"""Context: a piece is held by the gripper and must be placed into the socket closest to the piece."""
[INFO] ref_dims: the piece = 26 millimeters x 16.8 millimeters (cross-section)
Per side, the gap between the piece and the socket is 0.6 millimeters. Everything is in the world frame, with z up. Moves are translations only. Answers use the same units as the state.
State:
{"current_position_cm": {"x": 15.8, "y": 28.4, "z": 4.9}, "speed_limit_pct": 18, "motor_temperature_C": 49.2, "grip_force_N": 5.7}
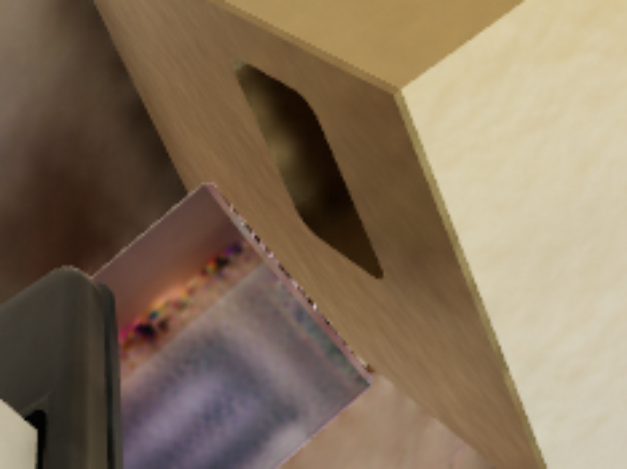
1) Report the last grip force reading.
5.7 N
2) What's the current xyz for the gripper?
{"x": 15.8, "y": 28.4, "z": 4.9}
